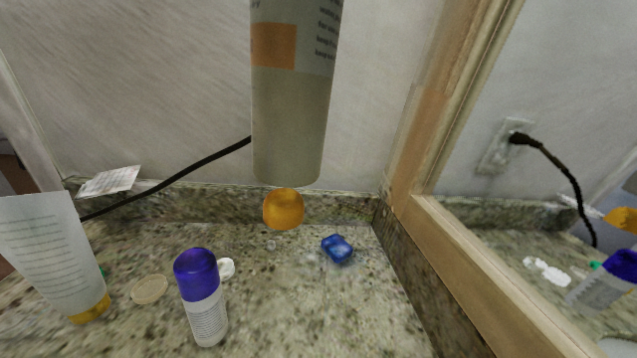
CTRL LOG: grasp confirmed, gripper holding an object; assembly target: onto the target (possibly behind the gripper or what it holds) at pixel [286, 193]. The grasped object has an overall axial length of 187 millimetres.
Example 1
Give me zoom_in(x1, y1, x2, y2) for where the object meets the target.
zoom_in(200, 80, 350, 230)
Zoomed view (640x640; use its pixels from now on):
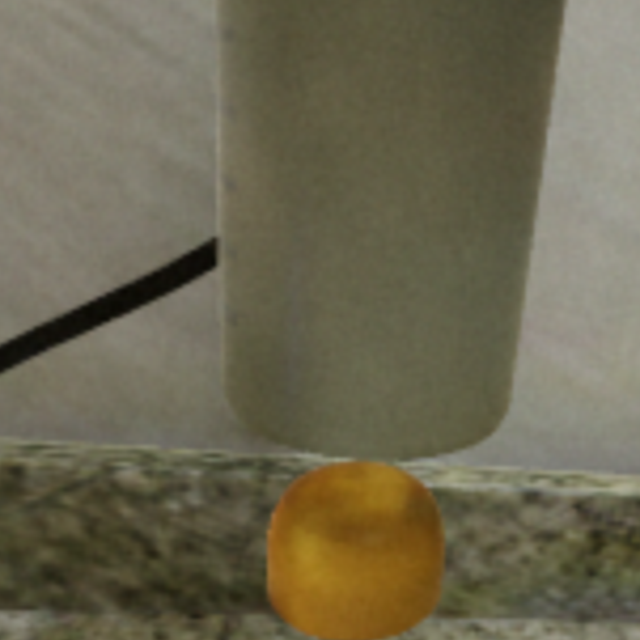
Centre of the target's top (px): (366, 486)
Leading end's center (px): (369, 402)
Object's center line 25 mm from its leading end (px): (377, 271)
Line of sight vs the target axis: 57 deg
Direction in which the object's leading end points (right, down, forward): [-0.12, 0.90, 0.42]
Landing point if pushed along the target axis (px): (363, 486)
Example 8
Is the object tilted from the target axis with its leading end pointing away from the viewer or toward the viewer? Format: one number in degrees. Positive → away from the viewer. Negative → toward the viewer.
-3
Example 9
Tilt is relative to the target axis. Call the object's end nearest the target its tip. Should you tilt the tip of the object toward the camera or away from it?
away
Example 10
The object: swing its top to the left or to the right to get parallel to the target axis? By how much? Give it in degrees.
0 deg
